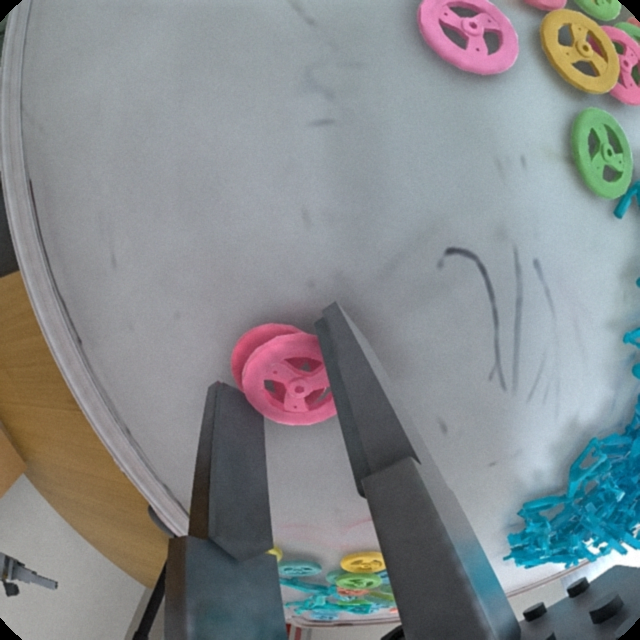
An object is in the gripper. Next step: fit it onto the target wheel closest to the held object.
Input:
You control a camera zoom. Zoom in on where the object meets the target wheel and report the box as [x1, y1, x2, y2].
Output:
[150, 260, 400, 510]
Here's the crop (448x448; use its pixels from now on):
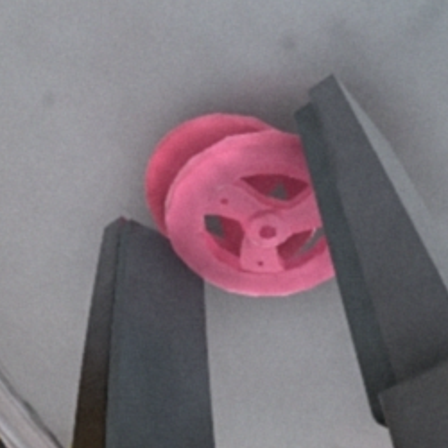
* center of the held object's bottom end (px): (266,211)
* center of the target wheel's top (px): (228,206)
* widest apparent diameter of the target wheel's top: 178 px
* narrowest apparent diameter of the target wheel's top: 147 px
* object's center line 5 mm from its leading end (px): (267,232)
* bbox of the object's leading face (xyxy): [170, 127, 364, 278]
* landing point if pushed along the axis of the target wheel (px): (271,194)
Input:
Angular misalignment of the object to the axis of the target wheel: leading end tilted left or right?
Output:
left
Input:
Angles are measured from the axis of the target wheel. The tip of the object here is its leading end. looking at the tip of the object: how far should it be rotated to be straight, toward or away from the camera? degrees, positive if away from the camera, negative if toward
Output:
+3°
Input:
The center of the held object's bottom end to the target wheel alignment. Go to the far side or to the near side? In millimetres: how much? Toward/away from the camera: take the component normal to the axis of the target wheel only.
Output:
far side, 4.8 mm
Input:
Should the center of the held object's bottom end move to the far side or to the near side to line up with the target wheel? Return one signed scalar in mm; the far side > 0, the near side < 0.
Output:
4.8
